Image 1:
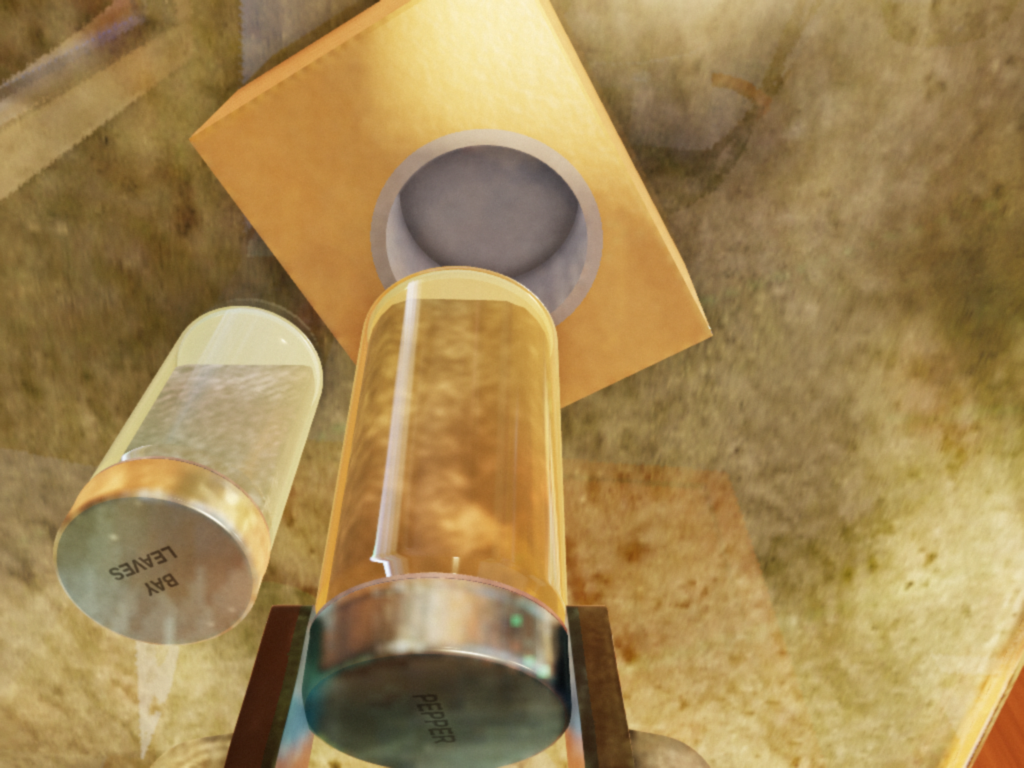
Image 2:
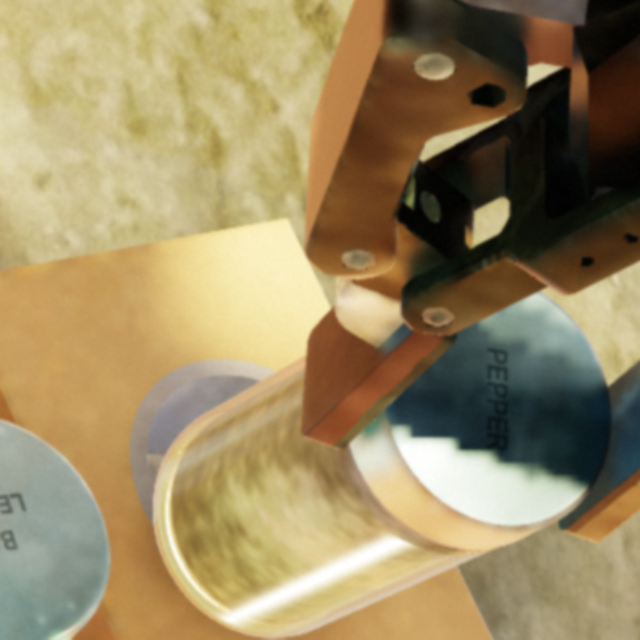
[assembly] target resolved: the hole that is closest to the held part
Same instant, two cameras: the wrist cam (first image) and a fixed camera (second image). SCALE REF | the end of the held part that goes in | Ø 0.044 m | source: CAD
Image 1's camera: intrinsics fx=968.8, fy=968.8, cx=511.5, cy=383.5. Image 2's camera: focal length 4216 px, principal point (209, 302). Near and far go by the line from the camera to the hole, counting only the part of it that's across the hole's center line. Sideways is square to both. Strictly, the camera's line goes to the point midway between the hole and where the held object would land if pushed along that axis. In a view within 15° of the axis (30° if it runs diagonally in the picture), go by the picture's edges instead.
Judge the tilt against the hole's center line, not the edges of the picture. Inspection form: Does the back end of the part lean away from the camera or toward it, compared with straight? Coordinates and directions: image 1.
The back end leans 15° away from the camera.
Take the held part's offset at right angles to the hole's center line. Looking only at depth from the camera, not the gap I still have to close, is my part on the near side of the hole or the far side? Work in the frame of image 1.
It's on the far side.
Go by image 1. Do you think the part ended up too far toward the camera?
No
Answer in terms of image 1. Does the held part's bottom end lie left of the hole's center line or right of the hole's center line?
left
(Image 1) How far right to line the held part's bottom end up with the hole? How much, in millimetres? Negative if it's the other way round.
4
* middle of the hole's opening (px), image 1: (486, 244)
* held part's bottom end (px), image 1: (460, 335)
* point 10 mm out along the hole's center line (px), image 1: (485, 261)
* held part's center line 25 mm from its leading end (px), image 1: (455, 416)
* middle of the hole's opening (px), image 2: (256, 483)
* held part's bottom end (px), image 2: (256, 522)
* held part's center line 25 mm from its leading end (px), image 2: (317, 491)
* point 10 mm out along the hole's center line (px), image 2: (281, 457)
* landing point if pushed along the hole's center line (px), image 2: (226, 553)
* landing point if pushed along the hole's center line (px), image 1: (463, 312)
